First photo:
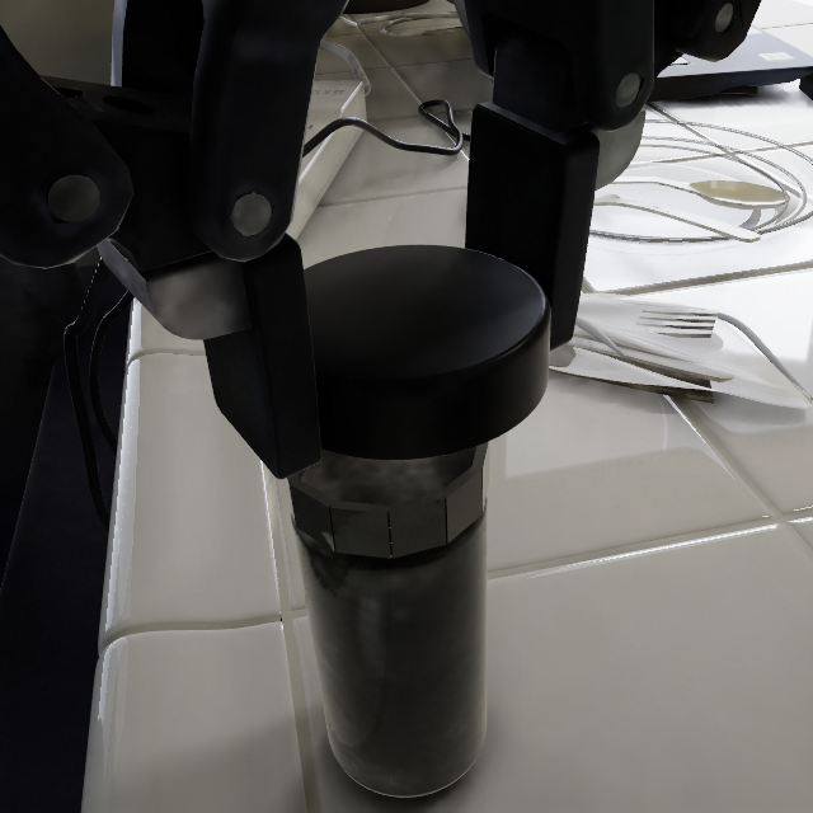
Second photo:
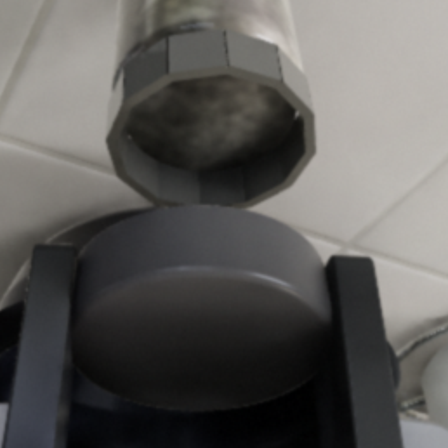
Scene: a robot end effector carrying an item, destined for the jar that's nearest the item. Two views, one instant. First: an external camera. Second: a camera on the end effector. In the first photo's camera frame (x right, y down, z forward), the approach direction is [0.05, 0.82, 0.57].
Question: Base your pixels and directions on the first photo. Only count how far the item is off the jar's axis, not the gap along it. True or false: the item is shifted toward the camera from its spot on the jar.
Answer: True

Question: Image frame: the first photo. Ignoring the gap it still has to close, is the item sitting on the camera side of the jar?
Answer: Yes

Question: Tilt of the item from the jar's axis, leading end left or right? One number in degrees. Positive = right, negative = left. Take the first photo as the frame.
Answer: 1

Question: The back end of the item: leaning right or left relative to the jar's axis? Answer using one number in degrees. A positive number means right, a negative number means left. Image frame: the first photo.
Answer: -1
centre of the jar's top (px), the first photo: (383, 442)
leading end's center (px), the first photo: (406, 374)
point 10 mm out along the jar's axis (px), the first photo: (380, 398)
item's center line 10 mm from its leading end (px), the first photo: (402, 320)
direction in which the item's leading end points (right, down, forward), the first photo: [0.07, 0.82, 0.57]
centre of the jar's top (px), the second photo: (212, 147)
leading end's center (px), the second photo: (198, 285)
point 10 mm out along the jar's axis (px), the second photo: (214, 188)
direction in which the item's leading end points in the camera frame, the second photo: [0.00, -0.71, 0.71]
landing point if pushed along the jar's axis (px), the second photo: (194, 190)
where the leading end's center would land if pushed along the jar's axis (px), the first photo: (412, 480)

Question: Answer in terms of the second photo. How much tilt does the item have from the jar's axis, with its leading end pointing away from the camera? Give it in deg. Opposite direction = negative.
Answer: 1

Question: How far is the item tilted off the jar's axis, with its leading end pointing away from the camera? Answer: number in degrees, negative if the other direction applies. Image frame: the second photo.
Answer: 1

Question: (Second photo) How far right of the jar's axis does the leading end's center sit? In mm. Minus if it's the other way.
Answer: -4

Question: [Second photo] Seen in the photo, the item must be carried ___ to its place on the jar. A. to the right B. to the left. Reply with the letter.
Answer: A
